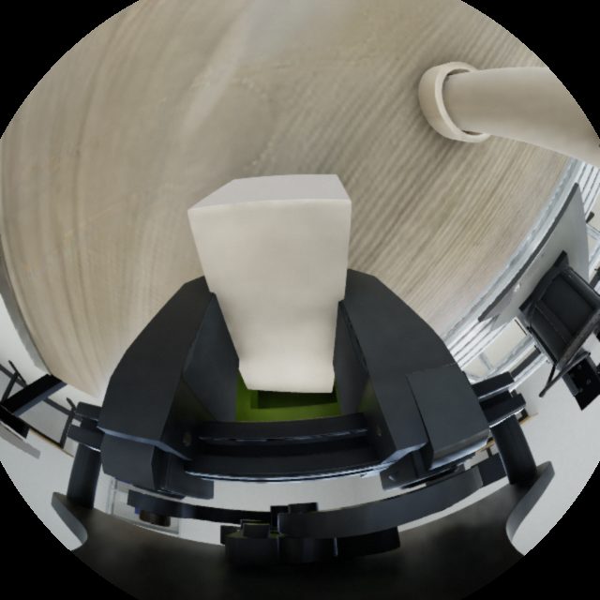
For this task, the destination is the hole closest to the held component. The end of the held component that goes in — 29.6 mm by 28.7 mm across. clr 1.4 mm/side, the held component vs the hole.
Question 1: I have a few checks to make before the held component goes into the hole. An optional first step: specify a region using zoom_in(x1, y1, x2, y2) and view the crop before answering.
zoom_in(90, 150, 460, 520)
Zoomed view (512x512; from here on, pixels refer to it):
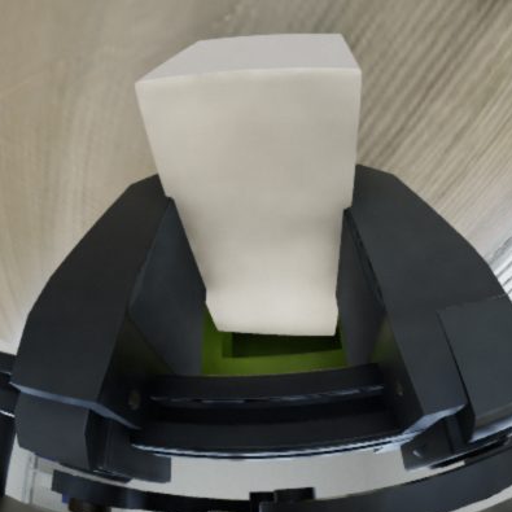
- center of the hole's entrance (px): (282, 302)
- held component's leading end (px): (279, 291)
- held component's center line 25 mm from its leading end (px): (272, 224)
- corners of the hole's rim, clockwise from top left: (226, 263), (332, 255), (352, 347), (221, 358)
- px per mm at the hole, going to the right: 3.7
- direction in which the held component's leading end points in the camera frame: [0.04, 0.77, 0.63]
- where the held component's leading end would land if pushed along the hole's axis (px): (279, 293)
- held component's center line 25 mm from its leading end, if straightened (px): (273, 224)

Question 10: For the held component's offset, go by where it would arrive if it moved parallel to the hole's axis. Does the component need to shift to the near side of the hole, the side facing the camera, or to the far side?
near

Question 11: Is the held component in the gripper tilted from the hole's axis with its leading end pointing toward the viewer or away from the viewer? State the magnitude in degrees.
0.3° away

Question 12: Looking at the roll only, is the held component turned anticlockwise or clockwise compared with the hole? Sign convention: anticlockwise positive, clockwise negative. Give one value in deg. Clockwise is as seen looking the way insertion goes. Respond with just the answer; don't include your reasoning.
-8.2

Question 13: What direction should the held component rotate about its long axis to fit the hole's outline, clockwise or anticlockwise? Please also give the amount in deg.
8.2° anticlockwise

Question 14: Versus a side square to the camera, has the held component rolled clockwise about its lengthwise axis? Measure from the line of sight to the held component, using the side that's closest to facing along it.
yes

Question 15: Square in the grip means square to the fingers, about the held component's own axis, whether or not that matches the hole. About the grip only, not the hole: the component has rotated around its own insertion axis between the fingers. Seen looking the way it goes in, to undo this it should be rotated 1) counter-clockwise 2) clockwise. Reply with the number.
1

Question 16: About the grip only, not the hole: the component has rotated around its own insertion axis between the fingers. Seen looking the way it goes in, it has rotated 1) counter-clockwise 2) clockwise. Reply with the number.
2
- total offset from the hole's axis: 3.4 mm
